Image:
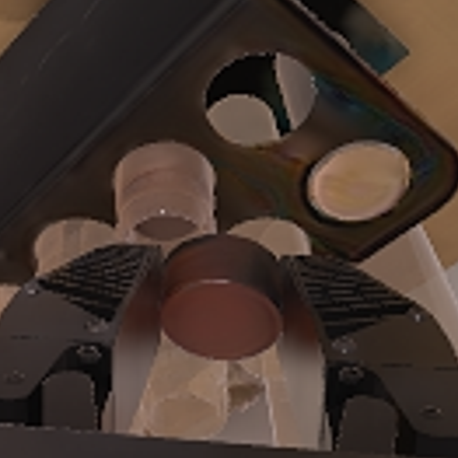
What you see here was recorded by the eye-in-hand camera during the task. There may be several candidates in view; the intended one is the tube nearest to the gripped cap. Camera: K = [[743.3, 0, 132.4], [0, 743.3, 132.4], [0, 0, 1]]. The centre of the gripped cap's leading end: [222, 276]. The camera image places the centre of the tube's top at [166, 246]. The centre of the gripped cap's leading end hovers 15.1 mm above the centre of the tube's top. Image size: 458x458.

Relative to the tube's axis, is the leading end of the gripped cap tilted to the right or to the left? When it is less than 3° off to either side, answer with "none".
Right
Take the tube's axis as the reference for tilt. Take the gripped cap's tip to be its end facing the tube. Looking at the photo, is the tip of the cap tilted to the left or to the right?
To the right.
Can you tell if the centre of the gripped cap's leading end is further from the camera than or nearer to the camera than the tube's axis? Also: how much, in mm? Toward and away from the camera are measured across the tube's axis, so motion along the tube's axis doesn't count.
Nearer, 3 mm
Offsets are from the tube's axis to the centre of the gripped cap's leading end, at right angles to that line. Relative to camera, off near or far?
Near
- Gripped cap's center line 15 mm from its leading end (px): [220, 324]
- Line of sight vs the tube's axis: 43.1°
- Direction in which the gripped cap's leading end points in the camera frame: [0.14, -0.60, 0.79]
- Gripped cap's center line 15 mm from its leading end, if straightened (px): [228, 322]
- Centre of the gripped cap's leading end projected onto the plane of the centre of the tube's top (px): [217, 235]
